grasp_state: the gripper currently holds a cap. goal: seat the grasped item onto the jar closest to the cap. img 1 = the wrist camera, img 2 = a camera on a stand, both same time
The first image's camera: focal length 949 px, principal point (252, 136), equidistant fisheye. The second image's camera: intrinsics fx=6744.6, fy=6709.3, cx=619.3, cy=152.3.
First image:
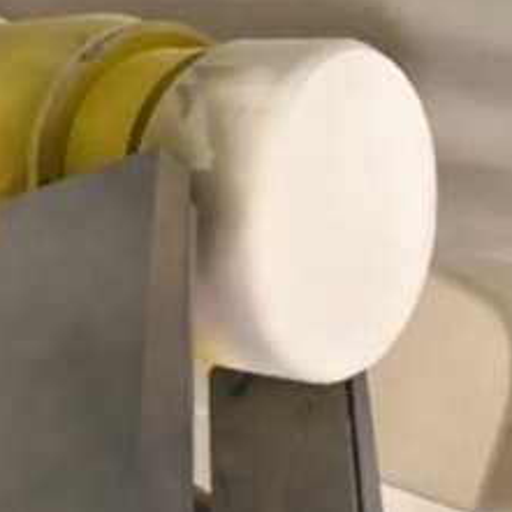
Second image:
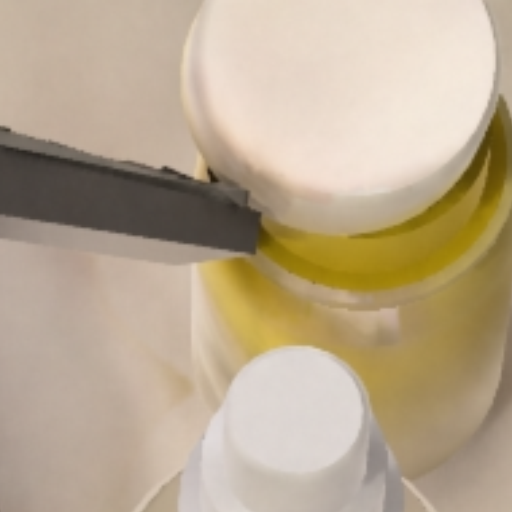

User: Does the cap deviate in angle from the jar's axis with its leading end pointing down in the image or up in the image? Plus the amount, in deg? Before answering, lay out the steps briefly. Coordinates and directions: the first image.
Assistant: Leading end at (239, 203)
10 mm back along its center line: (325, 210)
If it were straight, that would be at (314, 214)
The difference has a component of 5.7 px up in the image
At about 11.09 px/mm, that's 5.7 / 11.09 = 0.5 mm
Its back end leans asin(0.5 / 10) = 3° that way, so its leading end points down in the image
=> down, 3°
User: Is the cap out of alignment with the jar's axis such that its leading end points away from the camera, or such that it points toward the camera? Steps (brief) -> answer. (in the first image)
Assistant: If it were straight, the cap would be seen about 43° from end-on
It's seen about 51° from end-on
Its back end leans 51 - 43 = 8° away from the camera, so its leading end points toward the camera
=> toward
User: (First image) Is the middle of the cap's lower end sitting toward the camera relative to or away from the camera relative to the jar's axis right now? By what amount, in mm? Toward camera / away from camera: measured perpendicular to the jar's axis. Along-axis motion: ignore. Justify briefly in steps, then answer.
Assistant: The first image: leading end at (239, 203), jar at (226, 173)
The second image: leading end at (334, 87), jar at (365, 119)
Let g be the gap along the axis, d the offset away from the first image's camera, and s the offset downward in the first image
s ≈ 2.8 mm
In the first image it looks 1.7 mm out along the axis: 0.66 g + 0.75 d - 0.02 s = 1.7
In the second image it looks 3.0 mm out along the axis: 0.36 g - 0.87 d - 0.34 s = 3.0
Solving: g = 5.3 mm, d = -2.3 mm
=> toward, 2.3 mm
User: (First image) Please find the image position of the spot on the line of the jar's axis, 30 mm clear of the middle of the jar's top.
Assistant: (470, 202)
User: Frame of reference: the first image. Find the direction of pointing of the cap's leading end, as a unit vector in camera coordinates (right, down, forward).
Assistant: [-0.79, -0.02, 0.62]
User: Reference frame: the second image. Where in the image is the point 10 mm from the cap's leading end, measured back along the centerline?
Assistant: (346, 63)
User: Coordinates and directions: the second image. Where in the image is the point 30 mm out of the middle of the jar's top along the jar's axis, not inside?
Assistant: (374, 9)
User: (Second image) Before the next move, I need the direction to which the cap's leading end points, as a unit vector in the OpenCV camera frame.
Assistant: [-0.16, 0.23, 0.96]
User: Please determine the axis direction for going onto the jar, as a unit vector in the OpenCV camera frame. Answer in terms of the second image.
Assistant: [-0.06, 0.36, 0.93]
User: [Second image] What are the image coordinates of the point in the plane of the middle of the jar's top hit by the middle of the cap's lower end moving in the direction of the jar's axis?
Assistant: (333, 106)
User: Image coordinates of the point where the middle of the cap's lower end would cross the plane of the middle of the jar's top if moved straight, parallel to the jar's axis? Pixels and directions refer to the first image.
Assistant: (205, 197)
